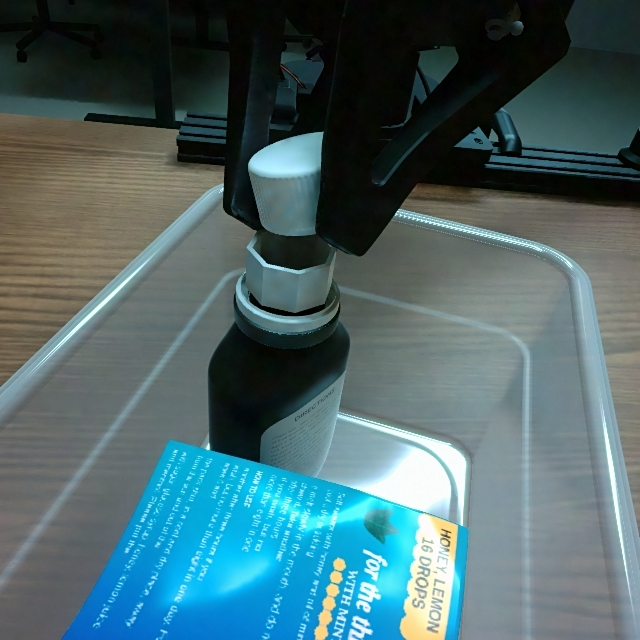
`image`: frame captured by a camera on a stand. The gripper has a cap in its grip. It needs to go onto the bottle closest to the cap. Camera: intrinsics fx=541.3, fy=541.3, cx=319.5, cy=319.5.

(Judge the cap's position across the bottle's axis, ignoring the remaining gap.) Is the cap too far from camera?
Yes
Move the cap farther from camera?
No
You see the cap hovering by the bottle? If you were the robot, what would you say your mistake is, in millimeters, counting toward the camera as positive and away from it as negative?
-5.2 mm
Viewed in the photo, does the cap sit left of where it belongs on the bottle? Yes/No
No
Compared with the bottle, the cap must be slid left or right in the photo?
Left
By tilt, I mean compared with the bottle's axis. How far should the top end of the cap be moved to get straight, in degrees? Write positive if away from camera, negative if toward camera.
-4°
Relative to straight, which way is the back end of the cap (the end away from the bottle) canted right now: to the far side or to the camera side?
Far side
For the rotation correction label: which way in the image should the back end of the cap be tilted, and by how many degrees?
Right, 17°
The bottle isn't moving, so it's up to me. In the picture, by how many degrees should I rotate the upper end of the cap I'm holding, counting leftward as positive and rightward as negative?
-17°
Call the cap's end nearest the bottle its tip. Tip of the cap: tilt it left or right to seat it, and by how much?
Left by 17°
